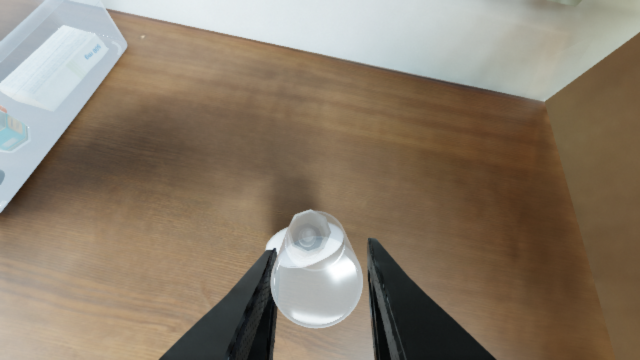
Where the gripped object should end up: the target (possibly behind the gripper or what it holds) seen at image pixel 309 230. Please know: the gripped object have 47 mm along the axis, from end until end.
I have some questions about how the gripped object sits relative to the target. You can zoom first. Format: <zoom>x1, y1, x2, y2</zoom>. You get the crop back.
<zoom>200, 120, 400, 320</zoom>
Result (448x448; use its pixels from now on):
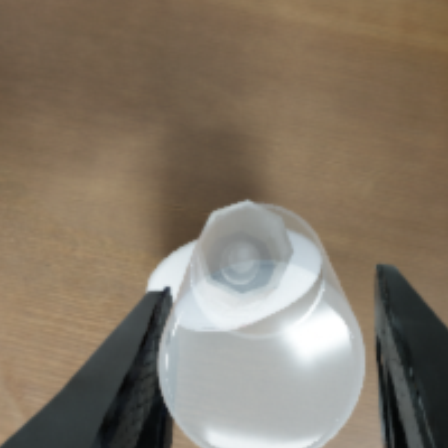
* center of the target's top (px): [244, 248]
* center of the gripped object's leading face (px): [258, 271]
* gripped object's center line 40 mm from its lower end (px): [261, 347]
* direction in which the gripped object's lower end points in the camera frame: [-0.03, -0.03, 1.00]
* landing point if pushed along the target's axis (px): [253, 279]
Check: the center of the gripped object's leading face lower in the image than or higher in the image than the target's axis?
lower
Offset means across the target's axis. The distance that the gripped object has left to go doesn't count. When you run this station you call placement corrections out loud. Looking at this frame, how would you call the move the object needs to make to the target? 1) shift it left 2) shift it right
1
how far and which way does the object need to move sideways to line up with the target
2.5 mm left
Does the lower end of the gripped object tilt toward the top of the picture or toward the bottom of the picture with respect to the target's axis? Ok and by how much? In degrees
up, 24 degrees
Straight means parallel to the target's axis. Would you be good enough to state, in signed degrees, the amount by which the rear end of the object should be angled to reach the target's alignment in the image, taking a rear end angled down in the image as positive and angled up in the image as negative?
-24°
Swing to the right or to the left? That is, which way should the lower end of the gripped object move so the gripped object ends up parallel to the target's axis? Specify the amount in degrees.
left, 4 degrees
